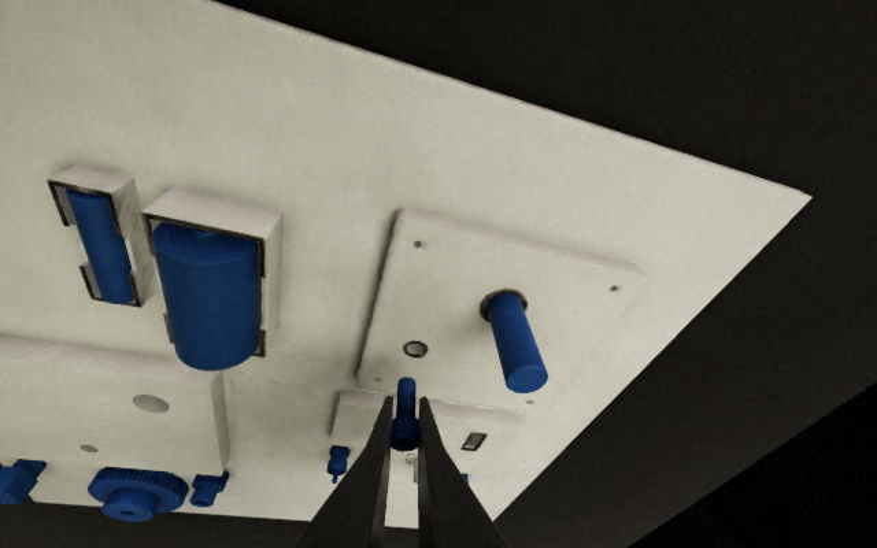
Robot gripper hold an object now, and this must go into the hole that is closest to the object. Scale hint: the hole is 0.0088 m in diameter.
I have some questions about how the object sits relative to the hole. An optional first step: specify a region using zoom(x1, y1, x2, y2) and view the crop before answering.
zoom(300, 270, 480, 450)
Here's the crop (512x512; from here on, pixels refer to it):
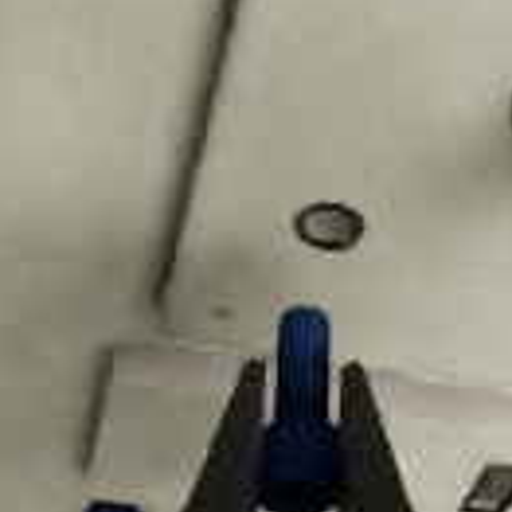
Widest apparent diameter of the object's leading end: 52 px
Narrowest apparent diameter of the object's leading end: 33 px
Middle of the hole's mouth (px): (329, 227)
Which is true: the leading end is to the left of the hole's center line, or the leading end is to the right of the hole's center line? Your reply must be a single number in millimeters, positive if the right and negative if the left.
-3.6
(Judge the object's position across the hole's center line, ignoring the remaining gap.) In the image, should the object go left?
No
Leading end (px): (305, 322)
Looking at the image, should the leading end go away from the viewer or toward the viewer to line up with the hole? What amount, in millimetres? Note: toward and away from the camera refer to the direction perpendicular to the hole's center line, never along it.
Away, 4.8 mm
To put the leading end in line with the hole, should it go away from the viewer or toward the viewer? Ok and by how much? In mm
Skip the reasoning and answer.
Away, 4.8 mm
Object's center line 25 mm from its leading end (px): (299, 474)
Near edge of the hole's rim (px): (330, 210)
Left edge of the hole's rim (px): (304, 226)
